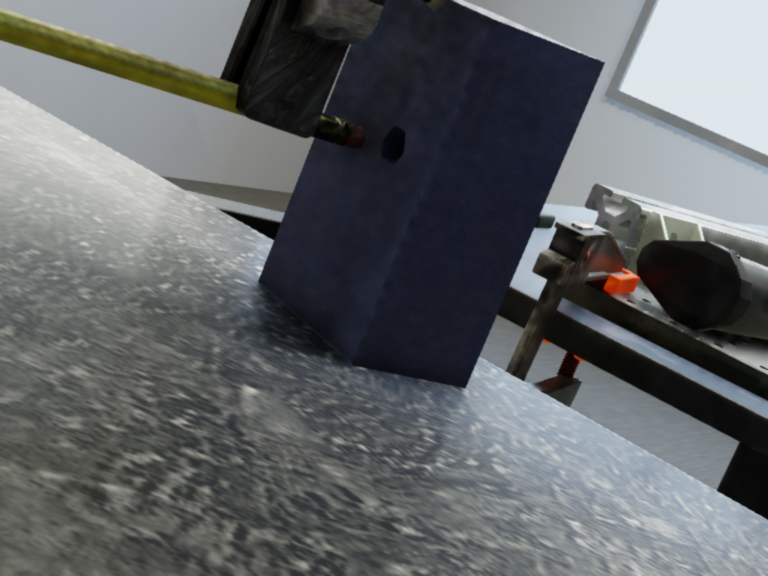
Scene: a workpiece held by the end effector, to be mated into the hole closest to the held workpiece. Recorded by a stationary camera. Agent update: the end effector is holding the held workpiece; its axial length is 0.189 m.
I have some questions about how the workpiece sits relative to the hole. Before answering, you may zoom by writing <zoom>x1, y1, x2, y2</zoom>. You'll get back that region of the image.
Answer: <zoom>310, 90, 420, 200</zoom>
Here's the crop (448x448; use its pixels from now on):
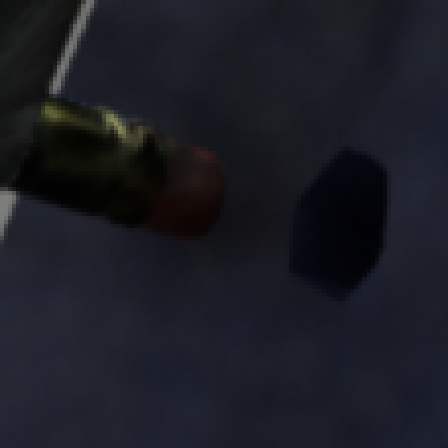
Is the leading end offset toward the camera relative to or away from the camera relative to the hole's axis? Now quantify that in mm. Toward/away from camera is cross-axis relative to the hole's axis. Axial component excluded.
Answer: Away, 11.4 mm
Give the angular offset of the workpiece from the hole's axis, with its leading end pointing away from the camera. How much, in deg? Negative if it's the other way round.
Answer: 0
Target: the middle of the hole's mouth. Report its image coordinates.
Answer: (338,230)
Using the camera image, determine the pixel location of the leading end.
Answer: (202,199)
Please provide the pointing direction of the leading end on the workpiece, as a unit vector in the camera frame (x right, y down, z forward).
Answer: [0.79, 0.20, 0.58]
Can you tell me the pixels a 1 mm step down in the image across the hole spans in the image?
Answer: 15.8
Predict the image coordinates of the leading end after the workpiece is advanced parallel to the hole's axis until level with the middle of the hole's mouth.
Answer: (238,210)
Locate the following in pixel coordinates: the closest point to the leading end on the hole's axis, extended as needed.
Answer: (302,219)
